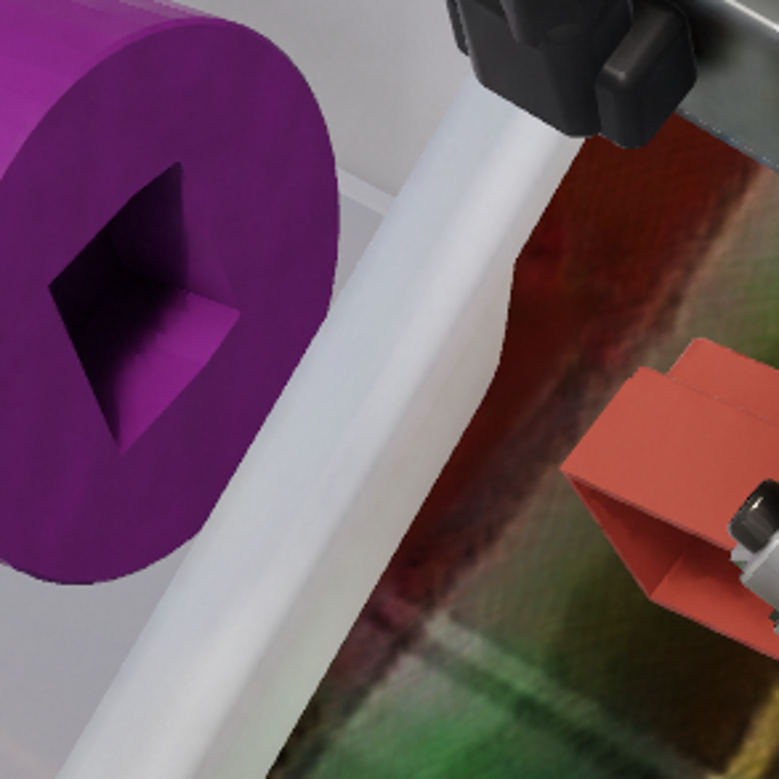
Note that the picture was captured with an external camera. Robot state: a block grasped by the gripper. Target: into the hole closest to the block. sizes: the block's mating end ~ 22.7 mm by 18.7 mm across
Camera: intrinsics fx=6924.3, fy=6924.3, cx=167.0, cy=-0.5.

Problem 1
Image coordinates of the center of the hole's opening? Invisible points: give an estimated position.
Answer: (148, 304)

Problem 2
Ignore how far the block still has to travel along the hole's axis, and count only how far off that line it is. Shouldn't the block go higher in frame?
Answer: No

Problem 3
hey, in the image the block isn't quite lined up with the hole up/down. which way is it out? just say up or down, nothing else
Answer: up

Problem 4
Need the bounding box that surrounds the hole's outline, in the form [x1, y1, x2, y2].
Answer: [47, 150, 245, 456]

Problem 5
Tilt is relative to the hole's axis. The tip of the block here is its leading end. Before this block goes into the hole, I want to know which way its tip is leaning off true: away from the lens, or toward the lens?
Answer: Away from the lens

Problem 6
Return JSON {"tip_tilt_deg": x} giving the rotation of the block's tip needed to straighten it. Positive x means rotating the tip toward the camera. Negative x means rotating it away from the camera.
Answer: {"tip_tilt_deg": 3}

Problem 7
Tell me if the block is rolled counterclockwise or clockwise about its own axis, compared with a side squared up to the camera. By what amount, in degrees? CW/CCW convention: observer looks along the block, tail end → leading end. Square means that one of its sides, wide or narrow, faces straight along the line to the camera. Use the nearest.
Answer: clockwise, 21°

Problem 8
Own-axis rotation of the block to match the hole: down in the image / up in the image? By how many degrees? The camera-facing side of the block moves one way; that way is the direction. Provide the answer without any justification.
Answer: up, 11°

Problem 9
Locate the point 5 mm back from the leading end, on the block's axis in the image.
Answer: (699, 477)

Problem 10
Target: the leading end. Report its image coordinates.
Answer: (661, 460)

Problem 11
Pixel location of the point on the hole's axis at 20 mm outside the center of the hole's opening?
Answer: (295, 359)

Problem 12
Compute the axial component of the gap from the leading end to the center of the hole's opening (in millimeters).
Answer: 64.5 mm

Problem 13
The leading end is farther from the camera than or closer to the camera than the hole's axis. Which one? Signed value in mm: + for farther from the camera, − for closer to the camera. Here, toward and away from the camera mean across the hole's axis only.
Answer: 1.3

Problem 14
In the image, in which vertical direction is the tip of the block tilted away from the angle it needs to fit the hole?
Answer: Up

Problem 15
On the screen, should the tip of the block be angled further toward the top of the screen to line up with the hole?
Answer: No

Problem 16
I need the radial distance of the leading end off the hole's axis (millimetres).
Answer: 3.5 mm
